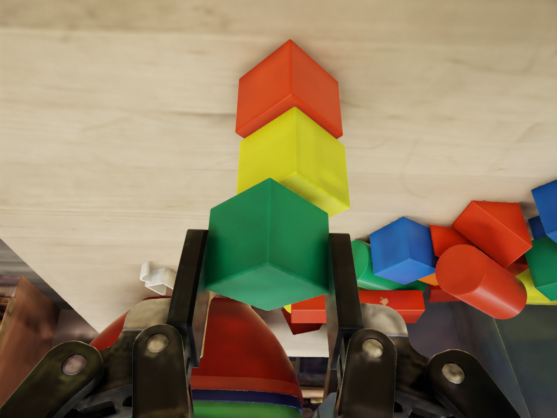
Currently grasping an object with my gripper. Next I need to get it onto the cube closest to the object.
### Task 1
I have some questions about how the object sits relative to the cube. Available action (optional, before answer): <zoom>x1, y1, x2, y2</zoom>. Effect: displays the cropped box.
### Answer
<zoom>100, 100, 400, 400</zoom>
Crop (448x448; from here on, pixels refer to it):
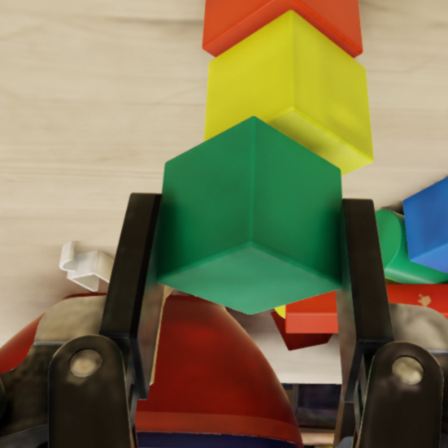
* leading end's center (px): [253, 164]
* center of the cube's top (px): [288, 160]
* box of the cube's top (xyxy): [200, 107, 376, 201]
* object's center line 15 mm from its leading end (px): [251, 223]
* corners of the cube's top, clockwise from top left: [200, 156], [292, 107], [376, 163], [285, 201]
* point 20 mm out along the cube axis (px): [289, 236]
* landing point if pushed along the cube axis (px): [253, 153]
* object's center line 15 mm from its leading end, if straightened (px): [252, 223]
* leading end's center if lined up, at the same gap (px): [289, 170]

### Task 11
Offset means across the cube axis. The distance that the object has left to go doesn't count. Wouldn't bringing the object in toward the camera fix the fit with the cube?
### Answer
No

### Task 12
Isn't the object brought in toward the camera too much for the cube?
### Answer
Yes

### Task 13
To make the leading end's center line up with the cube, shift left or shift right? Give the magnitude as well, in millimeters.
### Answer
8 mm right

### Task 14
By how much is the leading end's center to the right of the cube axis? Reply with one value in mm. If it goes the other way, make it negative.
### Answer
-8
